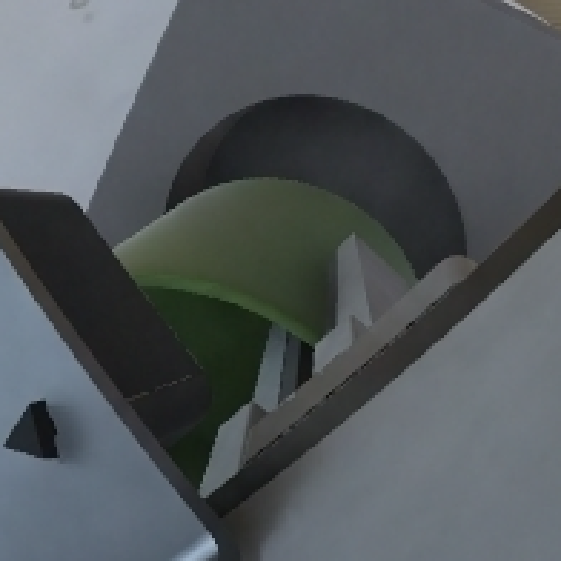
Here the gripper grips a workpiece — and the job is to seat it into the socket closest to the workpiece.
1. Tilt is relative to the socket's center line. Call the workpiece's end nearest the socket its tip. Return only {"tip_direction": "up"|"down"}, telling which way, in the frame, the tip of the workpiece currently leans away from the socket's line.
{"tip_direction": "down"}

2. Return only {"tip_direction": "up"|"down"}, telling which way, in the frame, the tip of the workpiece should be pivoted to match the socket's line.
{"tip_direction": "up"}

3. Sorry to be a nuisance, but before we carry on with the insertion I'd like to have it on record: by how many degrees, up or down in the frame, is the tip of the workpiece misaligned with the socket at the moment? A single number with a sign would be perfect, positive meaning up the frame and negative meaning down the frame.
-2°

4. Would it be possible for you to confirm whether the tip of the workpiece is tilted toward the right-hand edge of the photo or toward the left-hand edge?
It is tilted toward the left-hand edge.

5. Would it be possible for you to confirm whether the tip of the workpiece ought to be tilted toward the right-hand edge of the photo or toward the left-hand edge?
It ought to be tilted toward the right-hand edge.

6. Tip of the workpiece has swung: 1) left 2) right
1

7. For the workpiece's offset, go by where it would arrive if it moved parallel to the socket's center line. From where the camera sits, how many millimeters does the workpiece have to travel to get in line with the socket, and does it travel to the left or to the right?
7.4 mm, to the right

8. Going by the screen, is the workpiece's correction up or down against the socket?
The correction is up on the screen.

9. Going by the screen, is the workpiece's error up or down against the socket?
The error is down on the screen.
